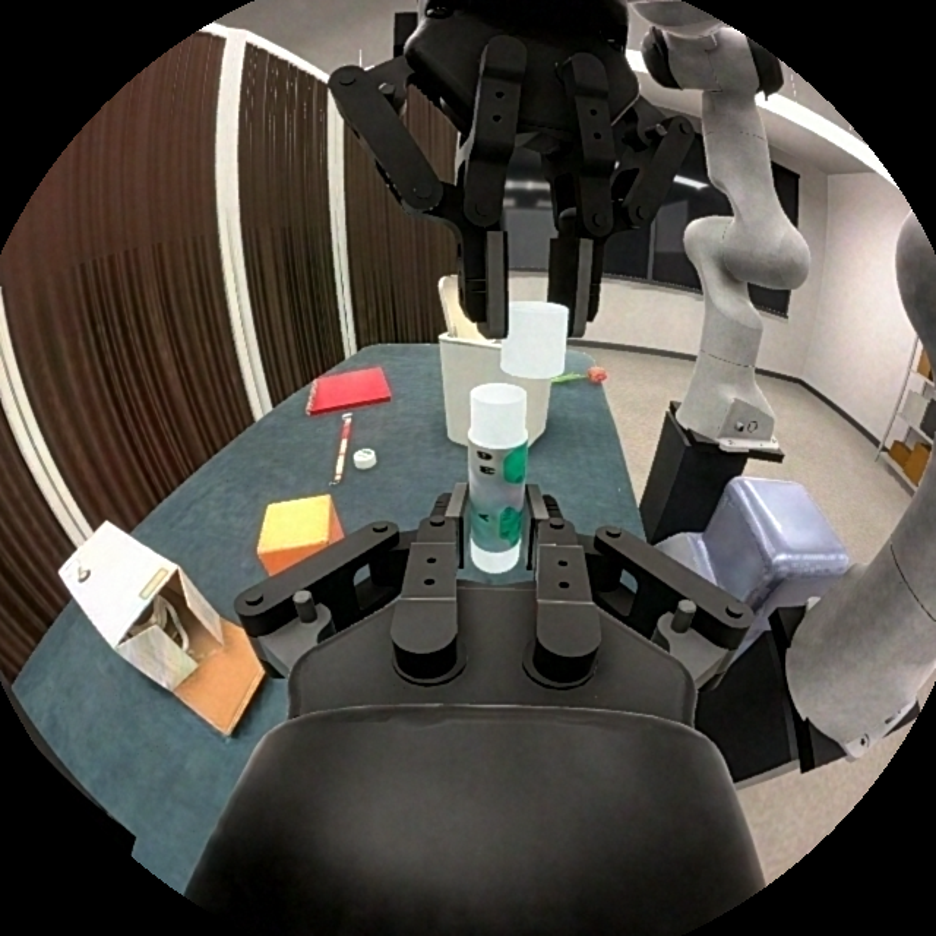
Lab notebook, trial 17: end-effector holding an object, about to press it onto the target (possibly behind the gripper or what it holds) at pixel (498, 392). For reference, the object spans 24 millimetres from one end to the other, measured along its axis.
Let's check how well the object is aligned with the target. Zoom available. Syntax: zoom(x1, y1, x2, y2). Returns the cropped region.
zoom(430, 270, 610, 450)
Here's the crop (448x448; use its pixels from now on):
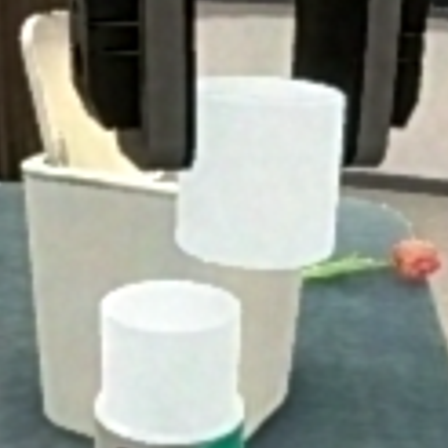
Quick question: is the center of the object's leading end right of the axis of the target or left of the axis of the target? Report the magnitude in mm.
12 mm right
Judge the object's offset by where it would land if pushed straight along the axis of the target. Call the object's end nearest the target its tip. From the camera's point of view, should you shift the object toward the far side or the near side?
The near side
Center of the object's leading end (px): [254, 243]
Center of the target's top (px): [171, 303]
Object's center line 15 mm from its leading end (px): [259, 146]
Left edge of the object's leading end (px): [176, 239]
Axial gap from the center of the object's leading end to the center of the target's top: 7 mm
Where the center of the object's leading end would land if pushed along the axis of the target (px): [252, 284]
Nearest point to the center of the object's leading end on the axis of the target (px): [171, 259]
